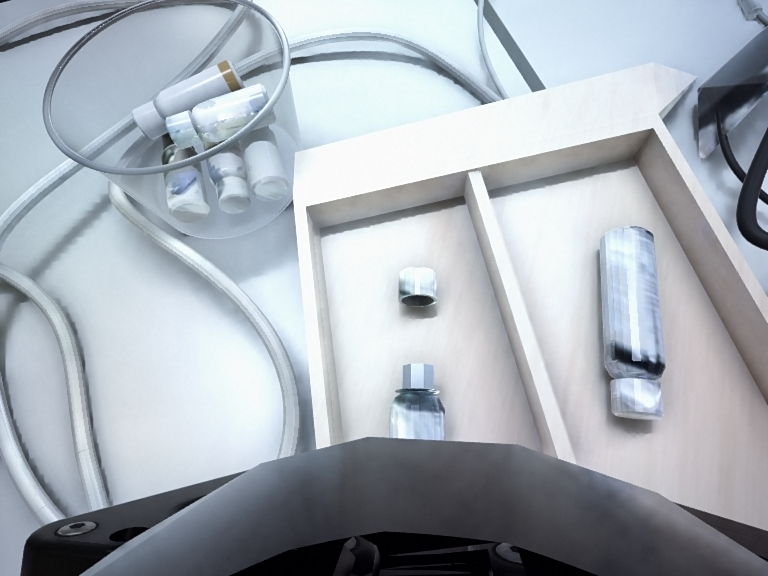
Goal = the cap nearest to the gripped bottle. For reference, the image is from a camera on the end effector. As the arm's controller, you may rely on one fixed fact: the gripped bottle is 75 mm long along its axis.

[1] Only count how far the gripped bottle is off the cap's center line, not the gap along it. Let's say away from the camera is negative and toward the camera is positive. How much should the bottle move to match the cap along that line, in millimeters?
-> -9.0 mm
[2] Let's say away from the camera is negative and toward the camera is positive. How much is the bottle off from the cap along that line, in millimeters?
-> +9.0 mm
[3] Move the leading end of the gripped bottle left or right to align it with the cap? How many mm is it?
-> Left, 0.1 mm
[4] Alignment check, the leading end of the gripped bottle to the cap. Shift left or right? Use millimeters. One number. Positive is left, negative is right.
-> 0.1
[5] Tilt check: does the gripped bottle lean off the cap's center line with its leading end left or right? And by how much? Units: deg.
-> 0°
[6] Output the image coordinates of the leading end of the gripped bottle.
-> [418, 366]
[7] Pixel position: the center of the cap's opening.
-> [417, 300]
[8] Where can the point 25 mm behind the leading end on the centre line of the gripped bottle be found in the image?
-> [418, 431]
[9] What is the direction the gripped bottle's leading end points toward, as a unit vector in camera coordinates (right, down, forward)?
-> [0.02, -0.92, 0.38]
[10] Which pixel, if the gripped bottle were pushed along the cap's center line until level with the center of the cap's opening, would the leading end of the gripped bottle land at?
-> [417, 293]
